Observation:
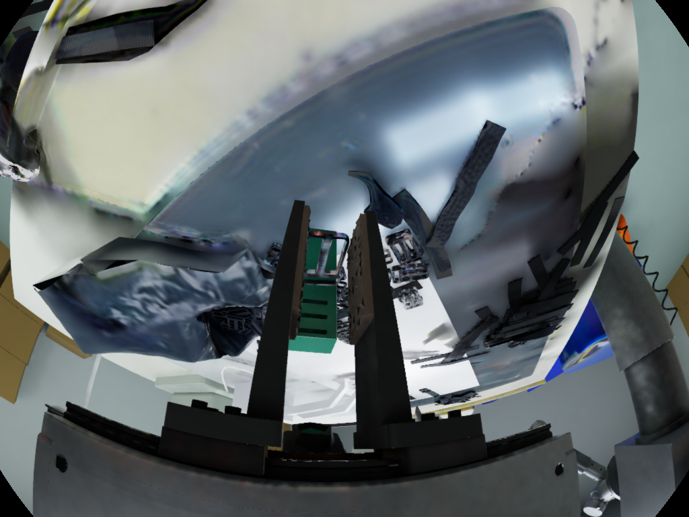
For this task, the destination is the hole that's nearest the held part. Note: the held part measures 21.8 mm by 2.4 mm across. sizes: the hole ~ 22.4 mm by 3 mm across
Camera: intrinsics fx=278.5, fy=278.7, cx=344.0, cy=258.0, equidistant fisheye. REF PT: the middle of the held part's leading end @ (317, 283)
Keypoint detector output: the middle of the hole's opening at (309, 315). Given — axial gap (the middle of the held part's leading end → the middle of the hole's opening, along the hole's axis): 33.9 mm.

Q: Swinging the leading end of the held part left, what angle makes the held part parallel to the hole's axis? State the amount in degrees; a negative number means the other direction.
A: 0
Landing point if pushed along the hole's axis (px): (310, 315)
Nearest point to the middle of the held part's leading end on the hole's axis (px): (315, 283)

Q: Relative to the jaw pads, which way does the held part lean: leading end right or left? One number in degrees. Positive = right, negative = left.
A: 0
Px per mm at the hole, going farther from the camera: 1.4

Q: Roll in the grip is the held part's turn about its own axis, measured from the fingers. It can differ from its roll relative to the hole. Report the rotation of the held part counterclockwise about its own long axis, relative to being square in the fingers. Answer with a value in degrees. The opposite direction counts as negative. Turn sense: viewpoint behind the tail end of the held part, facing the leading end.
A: 5

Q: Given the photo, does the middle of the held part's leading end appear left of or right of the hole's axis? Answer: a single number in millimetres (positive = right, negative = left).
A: 0.8
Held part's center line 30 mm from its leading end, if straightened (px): (325, 243)
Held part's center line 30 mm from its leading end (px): (326, 243)

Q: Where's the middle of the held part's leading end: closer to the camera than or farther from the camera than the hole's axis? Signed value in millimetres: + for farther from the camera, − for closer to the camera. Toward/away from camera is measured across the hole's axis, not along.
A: 0.3

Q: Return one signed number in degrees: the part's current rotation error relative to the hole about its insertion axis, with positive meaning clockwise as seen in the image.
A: -5
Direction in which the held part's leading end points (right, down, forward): [-0.20, 0.65, 0.73]
